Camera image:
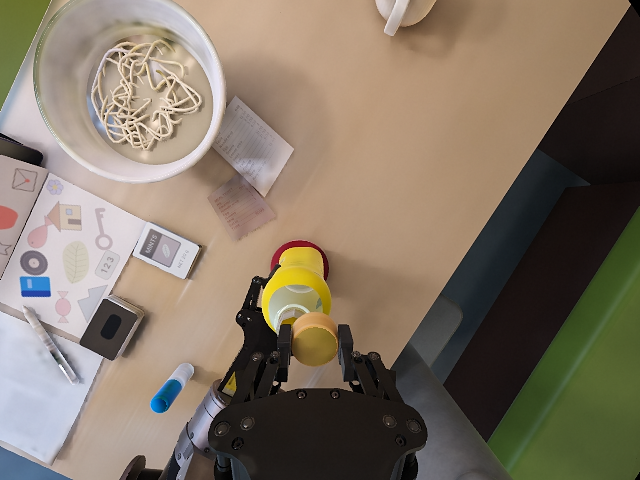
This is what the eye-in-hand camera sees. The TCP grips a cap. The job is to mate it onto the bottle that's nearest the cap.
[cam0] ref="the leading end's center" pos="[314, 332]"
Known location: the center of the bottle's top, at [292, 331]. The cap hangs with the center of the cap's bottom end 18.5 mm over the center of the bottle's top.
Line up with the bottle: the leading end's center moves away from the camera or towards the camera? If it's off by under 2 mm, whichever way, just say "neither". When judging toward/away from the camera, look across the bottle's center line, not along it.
away
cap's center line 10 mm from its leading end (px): [314, 340]
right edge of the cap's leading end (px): [337, 332]
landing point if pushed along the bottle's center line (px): [313, 321]
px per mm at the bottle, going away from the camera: 1.3
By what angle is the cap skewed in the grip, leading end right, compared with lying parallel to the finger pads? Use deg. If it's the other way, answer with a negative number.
0
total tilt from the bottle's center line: 7°
